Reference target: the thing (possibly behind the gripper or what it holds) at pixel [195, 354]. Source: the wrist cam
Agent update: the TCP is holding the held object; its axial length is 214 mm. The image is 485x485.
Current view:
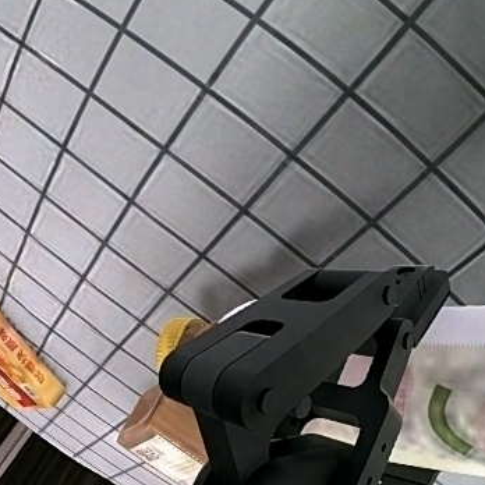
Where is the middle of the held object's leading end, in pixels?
(197, 358)

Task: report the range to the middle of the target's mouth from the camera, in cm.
24.8 cm

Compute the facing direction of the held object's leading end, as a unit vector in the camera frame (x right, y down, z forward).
[-0.71, 0.06, 0.70]

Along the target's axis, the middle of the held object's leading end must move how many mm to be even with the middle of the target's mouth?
6.7 mm

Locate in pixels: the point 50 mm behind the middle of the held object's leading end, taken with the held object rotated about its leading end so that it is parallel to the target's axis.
(294, 362)

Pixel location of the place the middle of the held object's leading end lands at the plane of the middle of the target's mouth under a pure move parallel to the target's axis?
(185, 357)

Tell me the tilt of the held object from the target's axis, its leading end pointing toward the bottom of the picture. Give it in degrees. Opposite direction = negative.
-4

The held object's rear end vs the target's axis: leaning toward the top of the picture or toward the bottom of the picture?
Down

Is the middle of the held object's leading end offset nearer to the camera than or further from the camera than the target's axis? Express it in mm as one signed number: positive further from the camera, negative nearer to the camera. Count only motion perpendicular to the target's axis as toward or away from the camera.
-11.1

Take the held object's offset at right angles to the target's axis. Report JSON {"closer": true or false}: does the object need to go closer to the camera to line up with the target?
{"closer": false}

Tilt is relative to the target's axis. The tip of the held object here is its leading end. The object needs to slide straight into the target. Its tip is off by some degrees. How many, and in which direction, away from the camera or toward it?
17 degrees, away from the camera.
